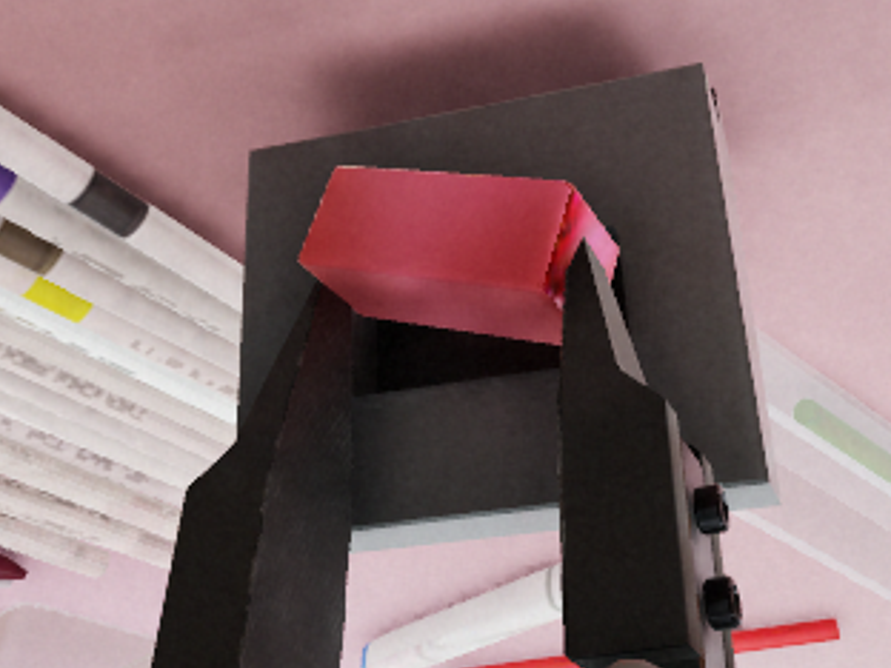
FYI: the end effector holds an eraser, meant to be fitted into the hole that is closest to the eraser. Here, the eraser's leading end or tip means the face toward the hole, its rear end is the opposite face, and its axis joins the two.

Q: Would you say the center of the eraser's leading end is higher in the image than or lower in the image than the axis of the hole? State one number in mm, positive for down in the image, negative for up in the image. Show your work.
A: Leading end at (487, 284), hole at (481, 311)
Gap along the axis ≈ 6.7 mm
Pushed straight in, it lands at (500, 297)
Its miss has a component of 12.6 px up in the image
Scale that way ≈ 6.27 px/mm
Offset = 12.6 / 6.27 = 2.0 mm
=> -2.0

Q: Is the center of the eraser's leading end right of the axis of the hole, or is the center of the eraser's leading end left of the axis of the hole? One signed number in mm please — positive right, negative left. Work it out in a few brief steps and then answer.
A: Leading end at (487, 284), hole at (481, 311)
Gap along the axis ≈ 6.7 mm
Pushed straight in, it lands at (500, 297)
Its miss has a component of 18.2 px right
Scale that way ≈ 6.22 px/mm
Offset = 18.2 / 6.22 = 2.9 mm
=> 2.9

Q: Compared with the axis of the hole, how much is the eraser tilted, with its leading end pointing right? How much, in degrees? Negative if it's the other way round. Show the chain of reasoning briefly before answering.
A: Leading end at (487, 284)
20 mm back along its center line: (425, 223)
If it were straight, that would be at (441, 240)
The difference has a component of 17.5 px left
At about 7.1 px/mm, that's 17.5 / 7.1 = 2.5 mm
Its rear end leans asin(2.5 / 20) = 7° that way, so its leading end points right
=> 7

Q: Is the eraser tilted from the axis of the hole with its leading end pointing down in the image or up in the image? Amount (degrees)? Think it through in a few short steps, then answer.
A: Leading end at (487, 284)
20 mm back along its center line: (425, 223)
If it were straight, that would be at (441, 240)
The difference has a component of 19.7 px up in the image
At about 7.05 px/mm, that's 19.7 / 7.05 = 2.8 mm
Its rear end leans asin(2.8 / 20) = 8° that way, so its leading end points down in the image
=> down, 8 degrees

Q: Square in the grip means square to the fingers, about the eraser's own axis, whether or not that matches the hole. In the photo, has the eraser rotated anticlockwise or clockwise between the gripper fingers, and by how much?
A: It has rotated 20° clockwise between the fingers.

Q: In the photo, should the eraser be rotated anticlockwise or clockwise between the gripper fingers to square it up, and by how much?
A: It should be rotated 20° anticlockwise between the fingers.

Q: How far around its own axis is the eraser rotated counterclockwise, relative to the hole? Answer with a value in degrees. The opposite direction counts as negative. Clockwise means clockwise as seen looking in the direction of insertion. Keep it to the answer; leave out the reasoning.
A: -19
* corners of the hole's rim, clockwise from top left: (346, 269), (617, 224), (632, 357), (346, 398)
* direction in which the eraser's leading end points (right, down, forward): [0.37, 0.50, 0.78]
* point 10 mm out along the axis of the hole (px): (460, 292)
